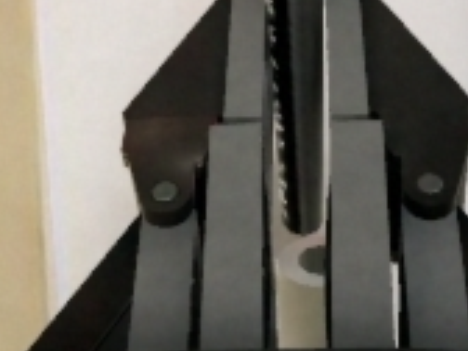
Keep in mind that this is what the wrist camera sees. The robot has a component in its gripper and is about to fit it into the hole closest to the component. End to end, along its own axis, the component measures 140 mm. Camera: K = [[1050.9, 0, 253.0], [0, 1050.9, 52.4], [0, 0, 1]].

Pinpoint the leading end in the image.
(301, 216)

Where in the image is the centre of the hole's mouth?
(321, 260)

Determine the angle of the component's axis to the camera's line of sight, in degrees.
40°

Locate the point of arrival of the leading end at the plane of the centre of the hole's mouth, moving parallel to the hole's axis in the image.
(303, 267)

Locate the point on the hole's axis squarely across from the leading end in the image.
(319, 209)

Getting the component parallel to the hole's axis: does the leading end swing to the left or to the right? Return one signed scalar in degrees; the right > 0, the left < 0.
0

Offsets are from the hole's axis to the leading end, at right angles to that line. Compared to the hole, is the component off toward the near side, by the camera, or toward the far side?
Toward the near side, 2.6 mm.

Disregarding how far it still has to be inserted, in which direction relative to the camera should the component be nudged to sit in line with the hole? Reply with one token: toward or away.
away

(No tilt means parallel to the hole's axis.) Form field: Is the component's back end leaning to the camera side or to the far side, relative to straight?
The back end leans 18° to the camera side.
